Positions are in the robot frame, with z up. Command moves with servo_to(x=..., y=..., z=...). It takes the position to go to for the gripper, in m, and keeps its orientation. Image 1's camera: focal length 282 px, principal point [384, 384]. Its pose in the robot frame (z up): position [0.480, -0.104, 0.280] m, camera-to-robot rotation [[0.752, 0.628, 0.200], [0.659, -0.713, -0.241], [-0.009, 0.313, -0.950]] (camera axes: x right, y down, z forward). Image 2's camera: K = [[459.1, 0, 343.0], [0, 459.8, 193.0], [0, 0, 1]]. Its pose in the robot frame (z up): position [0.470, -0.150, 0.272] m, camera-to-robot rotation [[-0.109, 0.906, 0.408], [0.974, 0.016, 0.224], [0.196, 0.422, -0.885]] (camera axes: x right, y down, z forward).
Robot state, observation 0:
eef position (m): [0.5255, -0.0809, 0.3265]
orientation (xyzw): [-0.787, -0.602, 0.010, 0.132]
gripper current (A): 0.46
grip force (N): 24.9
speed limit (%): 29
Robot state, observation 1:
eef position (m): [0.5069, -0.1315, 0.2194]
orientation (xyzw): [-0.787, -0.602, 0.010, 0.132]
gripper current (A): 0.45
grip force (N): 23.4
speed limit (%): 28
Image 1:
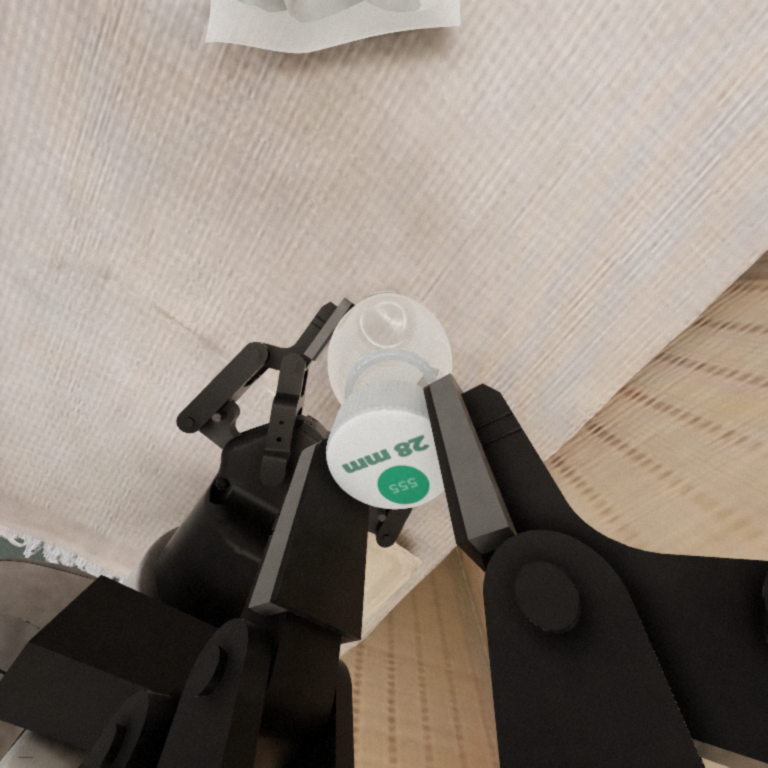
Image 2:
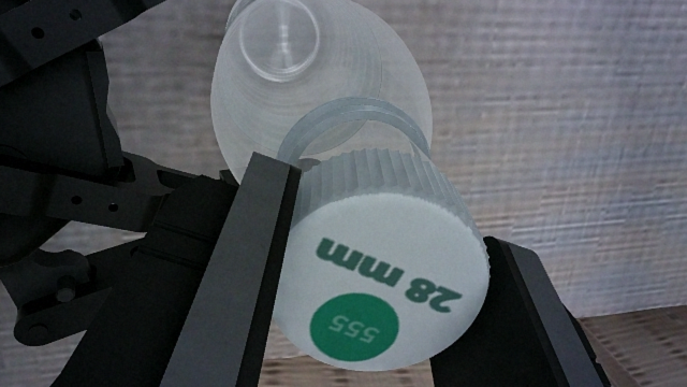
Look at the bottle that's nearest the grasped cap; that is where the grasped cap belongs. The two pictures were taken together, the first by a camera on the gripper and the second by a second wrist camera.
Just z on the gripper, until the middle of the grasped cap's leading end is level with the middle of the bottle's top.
servo_to(x=0.5069, y=-0.1315, z=0.2142)
